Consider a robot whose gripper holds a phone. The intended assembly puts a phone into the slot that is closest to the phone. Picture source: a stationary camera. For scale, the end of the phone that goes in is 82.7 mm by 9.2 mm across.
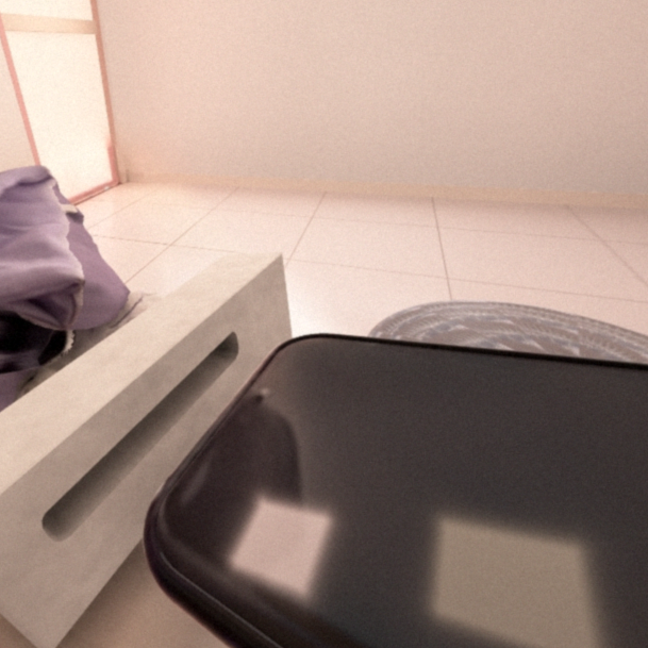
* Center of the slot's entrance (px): (165, 415)
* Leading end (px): (224, 417)
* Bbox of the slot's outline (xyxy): [36, 328, 240, 549]
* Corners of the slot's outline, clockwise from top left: (36, 521), (235, 328), (240, 353), (58, 549)
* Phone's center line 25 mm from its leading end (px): (321, 447)
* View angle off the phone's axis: 60.5 degrees
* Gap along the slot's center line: 17.3 mm
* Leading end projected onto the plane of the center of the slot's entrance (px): (175, 403)
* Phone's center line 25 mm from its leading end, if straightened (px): (320, 447)

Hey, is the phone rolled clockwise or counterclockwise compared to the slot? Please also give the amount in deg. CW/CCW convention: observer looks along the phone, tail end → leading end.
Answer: 0.8 degrees counterclockwise

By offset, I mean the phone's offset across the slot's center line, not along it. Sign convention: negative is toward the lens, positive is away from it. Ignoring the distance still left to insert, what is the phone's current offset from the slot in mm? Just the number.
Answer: 2.5

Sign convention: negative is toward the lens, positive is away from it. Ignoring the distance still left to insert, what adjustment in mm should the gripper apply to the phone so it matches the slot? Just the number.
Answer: -2.5

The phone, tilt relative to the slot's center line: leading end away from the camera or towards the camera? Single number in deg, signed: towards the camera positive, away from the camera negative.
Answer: 0.7
